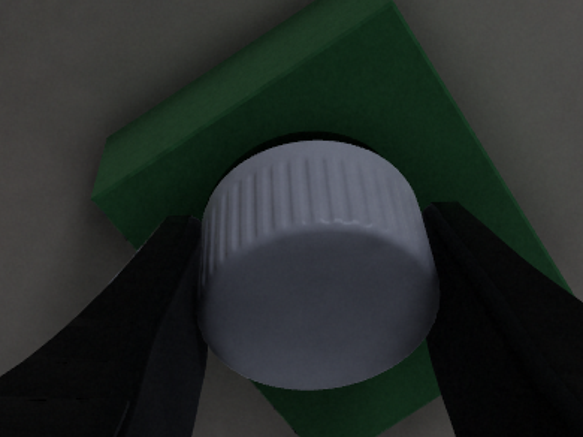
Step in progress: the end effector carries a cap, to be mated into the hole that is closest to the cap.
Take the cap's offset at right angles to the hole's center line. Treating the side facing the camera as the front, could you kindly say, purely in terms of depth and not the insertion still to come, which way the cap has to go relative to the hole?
Toward the back
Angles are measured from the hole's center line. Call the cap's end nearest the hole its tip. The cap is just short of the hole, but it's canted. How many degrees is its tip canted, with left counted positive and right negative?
-7.2°
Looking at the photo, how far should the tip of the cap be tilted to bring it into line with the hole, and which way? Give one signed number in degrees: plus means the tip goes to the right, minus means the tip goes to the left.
-7.2°
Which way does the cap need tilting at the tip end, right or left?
Left
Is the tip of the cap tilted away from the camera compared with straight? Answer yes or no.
no
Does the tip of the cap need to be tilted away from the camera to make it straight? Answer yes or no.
yes
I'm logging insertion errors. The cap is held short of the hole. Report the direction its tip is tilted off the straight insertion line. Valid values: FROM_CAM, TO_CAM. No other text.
TO_CAM
